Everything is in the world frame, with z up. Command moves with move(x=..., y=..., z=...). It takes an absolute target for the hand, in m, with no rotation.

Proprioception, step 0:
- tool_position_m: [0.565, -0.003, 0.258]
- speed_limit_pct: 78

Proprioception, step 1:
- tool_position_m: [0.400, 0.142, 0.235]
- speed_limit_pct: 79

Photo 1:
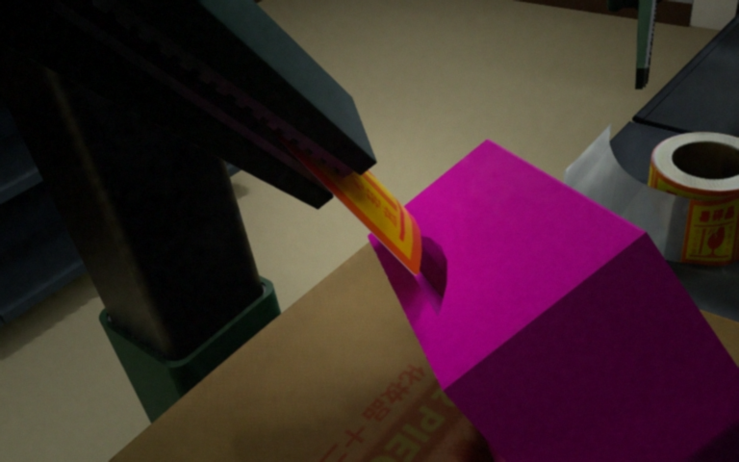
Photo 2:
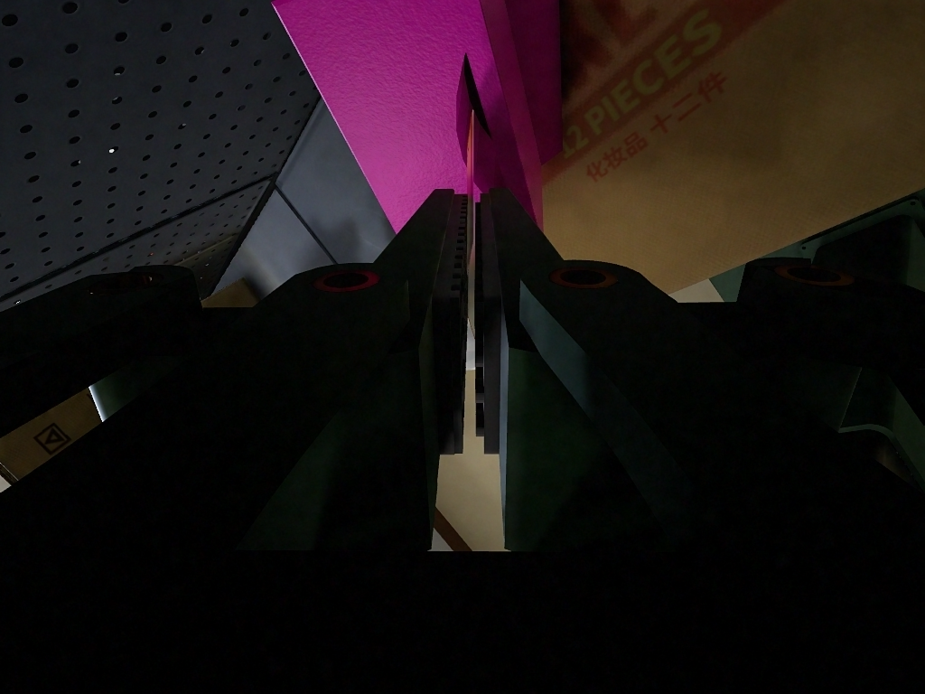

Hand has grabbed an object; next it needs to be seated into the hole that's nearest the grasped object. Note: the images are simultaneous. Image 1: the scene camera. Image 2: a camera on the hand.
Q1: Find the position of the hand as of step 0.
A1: [0.565, -0.003, 0.258]
